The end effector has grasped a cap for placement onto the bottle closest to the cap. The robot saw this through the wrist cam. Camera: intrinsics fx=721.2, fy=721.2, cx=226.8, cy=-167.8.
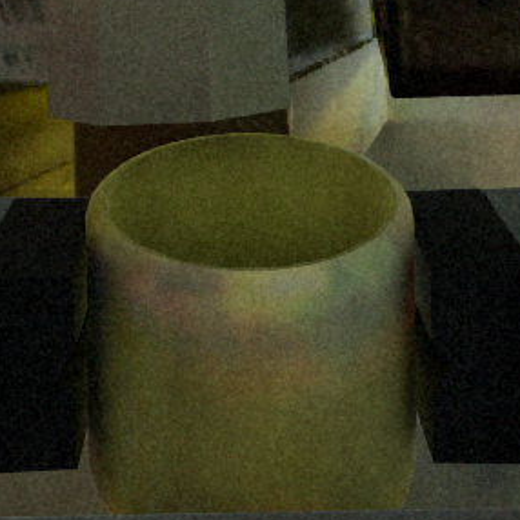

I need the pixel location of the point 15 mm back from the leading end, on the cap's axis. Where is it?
(250, 334)

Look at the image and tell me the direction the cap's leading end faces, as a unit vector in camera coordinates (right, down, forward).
[-0.01, -1.00, 0.04]

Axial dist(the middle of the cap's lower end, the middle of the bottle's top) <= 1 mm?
no

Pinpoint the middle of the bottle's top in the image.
(175, 105)

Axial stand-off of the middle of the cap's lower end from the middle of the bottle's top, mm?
8.1 mm

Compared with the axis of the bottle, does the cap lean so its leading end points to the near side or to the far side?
near side

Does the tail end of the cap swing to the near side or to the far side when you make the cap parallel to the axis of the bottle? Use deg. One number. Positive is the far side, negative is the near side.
-11

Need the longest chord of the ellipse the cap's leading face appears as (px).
328 px

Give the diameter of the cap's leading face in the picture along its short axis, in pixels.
152 px

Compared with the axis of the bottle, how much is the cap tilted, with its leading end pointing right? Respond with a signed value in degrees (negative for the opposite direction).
1

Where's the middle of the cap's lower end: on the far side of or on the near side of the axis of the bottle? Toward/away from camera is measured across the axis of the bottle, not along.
near side

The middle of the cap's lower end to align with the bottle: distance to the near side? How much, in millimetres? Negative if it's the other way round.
-4.9

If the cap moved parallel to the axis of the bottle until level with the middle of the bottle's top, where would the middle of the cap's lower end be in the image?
(244, 107)

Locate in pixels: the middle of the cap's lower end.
(248, 188)

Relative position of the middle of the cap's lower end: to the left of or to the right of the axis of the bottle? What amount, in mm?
right, 7.6 mm
